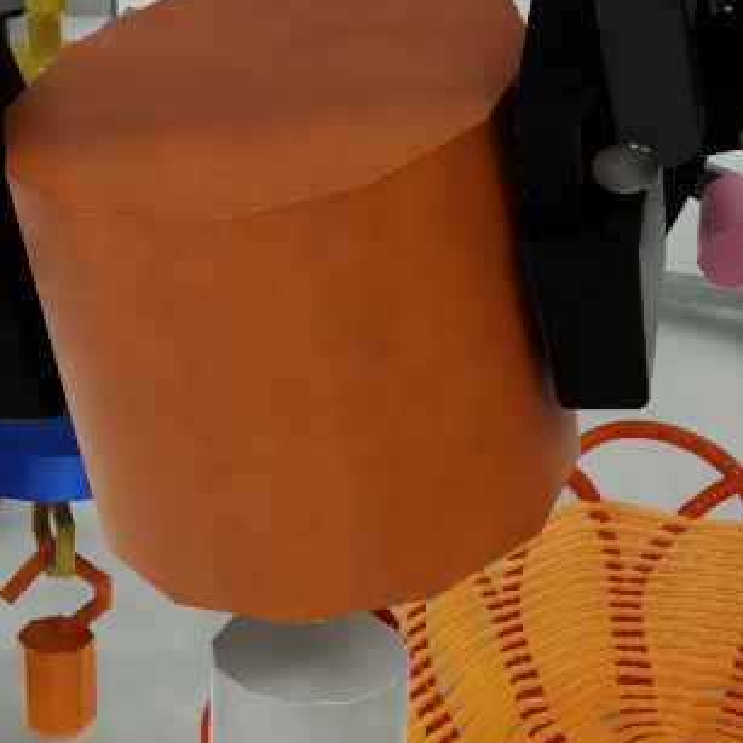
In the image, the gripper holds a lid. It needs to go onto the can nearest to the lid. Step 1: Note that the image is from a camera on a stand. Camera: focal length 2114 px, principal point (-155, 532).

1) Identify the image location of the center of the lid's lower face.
(330, 470)
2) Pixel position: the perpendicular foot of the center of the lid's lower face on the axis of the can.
(315, 486)
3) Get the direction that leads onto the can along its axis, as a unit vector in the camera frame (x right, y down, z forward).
[0.08, 0.87, 0.48]
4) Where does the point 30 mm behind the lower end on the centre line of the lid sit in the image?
(276, 184)
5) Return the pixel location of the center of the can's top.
(309, 649)
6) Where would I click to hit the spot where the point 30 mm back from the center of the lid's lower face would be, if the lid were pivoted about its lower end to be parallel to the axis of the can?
(343, 156)
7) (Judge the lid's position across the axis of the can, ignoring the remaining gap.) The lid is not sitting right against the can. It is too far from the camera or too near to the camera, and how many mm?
Too far from the camera, by 3.3 mm.
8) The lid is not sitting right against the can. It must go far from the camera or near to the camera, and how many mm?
Near to the camera, by 3.3 mm.
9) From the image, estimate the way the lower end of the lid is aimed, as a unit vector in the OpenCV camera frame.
[0.28, 0.78, 0.56]
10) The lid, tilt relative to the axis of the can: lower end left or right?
Right
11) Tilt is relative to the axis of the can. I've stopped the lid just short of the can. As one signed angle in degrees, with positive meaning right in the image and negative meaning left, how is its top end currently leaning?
-10°
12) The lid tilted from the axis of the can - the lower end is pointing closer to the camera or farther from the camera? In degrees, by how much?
Farther, 9°
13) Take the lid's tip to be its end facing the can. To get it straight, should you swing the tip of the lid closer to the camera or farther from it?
closer
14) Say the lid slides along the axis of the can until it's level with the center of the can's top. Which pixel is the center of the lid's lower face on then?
(324, 631)
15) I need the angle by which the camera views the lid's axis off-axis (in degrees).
54°
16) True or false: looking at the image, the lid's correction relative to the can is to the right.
False
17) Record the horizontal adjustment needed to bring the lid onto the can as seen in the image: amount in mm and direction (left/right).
1.3 mm left
